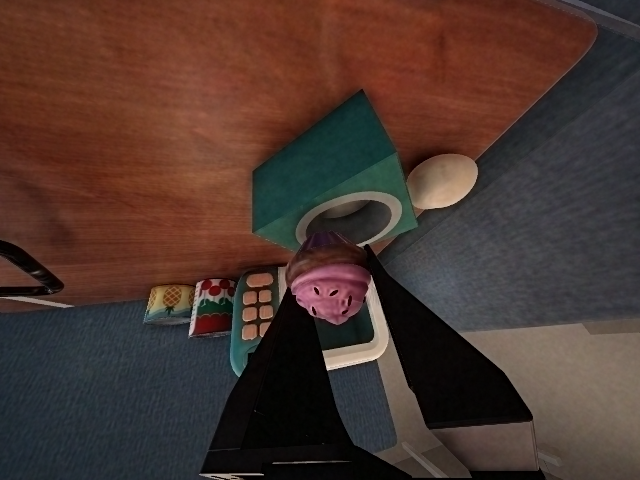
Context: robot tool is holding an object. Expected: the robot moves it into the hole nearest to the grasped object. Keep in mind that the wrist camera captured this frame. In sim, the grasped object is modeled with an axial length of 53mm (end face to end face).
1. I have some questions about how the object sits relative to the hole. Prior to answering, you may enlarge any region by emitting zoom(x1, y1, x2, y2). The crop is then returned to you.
zoom(210, 100, 470, 360)
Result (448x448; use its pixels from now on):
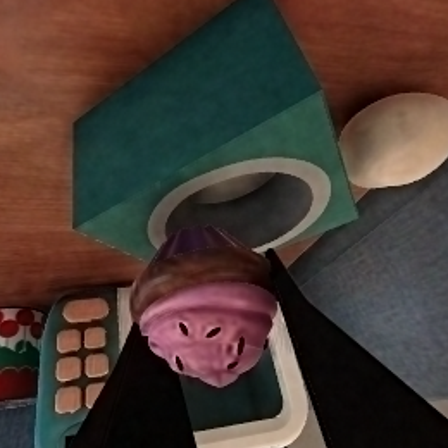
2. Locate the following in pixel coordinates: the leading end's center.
x=195, y=246
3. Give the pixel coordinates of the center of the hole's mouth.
x=238, y=221
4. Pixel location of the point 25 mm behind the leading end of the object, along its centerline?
x=205, y=302
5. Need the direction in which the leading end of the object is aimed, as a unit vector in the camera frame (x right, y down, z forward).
[-0.13, -0.77, 0.63]
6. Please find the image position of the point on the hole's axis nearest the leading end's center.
x=241, y=231
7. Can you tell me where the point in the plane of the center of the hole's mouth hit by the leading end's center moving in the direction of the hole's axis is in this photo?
x=193, y=236
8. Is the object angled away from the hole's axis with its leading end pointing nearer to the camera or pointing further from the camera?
further
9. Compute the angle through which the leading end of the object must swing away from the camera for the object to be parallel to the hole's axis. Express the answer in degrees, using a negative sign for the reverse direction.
-11.2
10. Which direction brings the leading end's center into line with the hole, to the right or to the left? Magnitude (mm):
18 mm right
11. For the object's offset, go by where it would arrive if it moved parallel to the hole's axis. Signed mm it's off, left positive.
18 mm
